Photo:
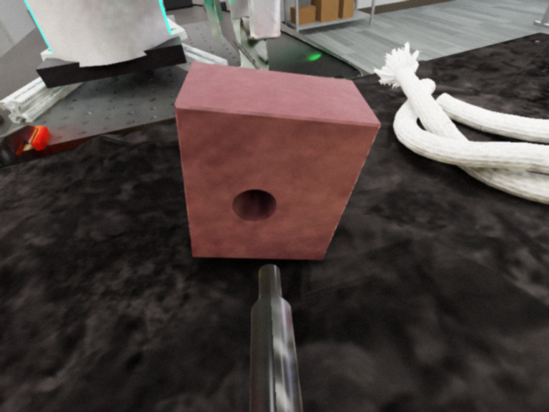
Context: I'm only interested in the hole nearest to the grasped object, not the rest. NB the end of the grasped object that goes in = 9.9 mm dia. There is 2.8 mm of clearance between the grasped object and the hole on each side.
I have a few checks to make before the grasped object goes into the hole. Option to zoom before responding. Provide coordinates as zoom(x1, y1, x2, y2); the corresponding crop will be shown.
zoom(150, 122, 440, 412)
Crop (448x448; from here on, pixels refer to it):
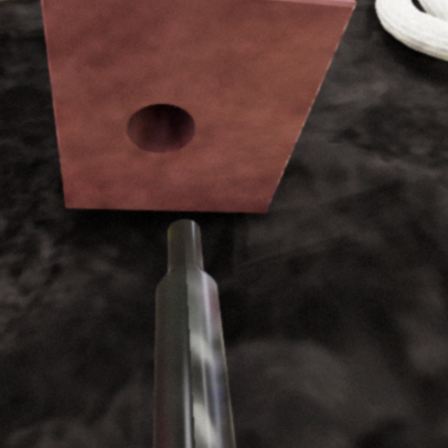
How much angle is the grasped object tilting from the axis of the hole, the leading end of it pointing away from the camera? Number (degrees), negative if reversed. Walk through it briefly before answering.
If it were straight, the grasped object would be seen about 58° from end-on
It's seen about 47° from end-on
Its rear end leans 58 - 47 = 11° toward the camera, so its leading end points away from the camera
Answer: 11
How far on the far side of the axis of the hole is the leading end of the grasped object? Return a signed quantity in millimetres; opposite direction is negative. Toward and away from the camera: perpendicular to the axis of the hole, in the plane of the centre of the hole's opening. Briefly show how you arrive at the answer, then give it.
Leading end at (183, 230), hole at (161, 129)
Gap along the axis ≈ 25.5 mm
Pushed straight in, it lands at (178, 134)
Its miss has a component of 5.1 px away from the camera
Scale that way ≈ 3.1 px/mm
Offset = 5.1 / 3.1 = 1.6 mm
Answer: 1.6
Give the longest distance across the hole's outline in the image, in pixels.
69
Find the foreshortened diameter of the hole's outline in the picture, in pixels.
49
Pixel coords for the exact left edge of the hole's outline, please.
(126, 131)
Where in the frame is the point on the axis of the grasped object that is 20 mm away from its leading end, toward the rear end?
(188, 330)
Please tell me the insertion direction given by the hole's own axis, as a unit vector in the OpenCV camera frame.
[-0.06, -0.70, 0.71]
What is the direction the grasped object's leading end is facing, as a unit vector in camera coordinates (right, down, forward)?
[-0.05, -0.56, 0.83]
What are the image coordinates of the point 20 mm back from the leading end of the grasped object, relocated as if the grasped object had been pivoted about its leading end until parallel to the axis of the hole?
(190, 342)
